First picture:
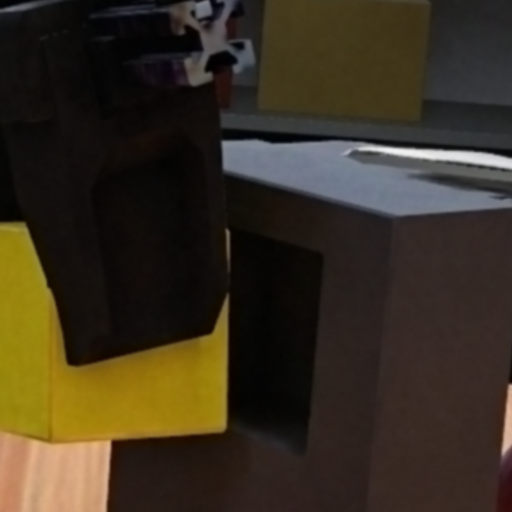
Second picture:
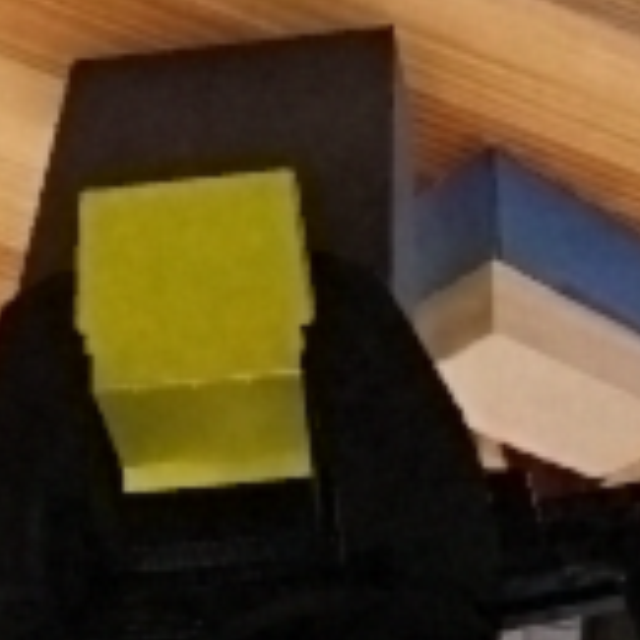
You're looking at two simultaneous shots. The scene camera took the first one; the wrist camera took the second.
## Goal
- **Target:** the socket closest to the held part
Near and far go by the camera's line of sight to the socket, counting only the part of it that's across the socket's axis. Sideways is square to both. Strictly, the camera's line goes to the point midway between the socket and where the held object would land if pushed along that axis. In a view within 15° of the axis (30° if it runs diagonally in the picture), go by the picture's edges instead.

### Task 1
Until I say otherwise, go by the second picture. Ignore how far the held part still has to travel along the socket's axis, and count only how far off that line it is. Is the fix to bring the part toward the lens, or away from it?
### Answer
Away from the lens, 5 mm.

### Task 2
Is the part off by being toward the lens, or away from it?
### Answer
Toward the lens, 5 mm.

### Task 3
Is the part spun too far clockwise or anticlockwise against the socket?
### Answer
anticlockwise

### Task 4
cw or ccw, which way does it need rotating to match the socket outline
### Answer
cw

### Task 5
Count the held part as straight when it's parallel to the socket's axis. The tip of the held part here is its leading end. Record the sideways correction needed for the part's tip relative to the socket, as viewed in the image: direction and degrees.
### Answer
Right, 6.7°

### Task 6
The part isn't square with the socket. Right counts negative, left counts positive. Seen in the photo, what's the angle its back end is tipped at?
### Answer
-6.7°

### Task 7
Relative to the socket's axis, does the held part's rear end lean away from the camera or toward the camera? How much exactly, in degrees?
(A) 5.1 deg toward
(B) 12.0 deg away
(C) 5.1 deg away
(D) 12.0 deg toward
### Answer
A

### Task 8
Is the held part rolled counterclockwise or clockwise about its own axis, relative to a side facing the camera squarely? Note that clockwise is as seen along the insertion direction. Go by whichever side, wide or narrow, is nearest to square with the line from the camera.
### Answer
Clockwise
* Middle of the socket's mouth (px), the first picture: (250, 334)
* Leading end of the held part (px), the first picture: (180, 323)
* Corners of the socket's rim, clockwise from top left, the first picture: (196, 216), (323, 253), (306, 458), (182, 410)
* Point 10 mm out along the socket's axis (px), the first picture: (198, 340)
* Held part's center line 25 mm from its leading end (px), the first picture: (31, 329)
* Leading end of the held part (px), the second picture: (217, 389)
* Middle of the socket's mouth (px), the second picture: (166, 409)
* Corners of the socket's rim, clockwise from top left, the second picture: (89, 324), (272, 316), (255, 503), (55, 503)
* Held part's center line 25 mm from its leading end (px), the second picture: (196, 292)
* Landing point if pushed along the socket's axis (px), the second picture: (228, 409)
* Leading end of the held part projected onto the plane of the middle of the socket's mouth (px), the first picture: (211, 319)

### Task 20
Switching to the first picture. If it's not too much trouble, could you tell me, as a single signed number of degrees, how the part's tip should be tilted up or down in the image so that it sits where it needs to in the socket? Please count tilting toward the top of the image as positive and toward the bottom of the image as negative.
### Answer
+3.2°

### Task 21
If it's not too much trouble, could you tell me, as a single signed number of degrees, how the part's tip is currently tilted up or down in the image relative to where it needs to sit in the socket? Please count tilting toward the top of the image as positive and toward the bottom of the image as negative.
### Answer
-3.2°
